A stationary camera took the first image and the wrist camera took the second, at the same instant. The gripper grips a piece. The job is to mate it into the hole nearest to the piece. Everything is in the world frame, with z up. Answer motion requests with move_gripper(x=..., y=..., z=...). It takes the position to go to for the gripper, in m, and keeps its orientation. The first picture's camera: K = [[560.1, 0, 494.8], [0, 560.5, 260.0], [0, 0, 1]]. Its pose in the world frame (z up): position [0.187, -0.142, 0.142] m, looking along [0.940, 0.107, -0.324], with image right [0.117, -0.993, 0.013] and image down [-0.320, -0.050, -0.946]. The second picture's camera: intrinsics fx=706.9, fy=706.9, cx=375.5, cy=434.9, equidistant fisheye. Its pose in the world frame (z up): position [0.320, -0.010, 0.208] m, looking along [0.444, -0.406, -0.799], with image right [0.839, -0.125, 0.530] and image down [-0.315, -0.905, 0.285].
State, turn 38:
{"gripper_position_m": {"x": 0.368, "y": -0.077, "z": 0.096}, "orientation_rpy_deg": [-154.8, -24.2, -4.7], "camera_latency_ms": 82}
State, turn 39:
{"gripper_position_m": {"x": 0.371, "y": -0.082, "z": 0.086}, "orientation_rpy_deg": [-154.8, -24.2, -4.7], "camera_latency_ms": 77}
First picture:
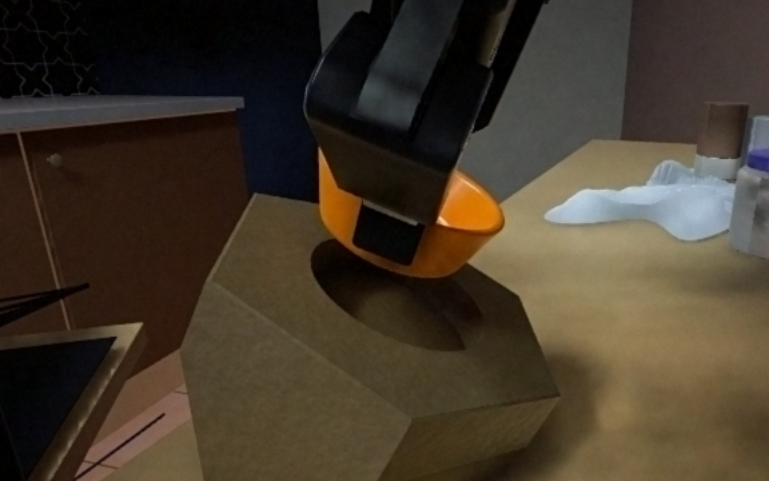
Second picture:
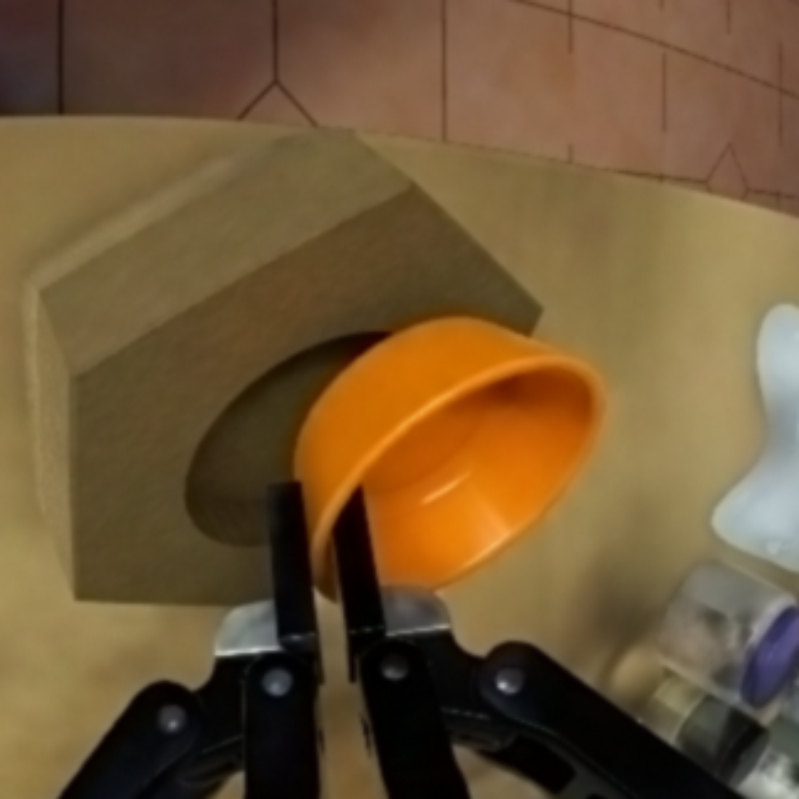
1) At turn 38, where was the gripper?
{"x": 0.368, "y": -0.077, "z": 0.096}
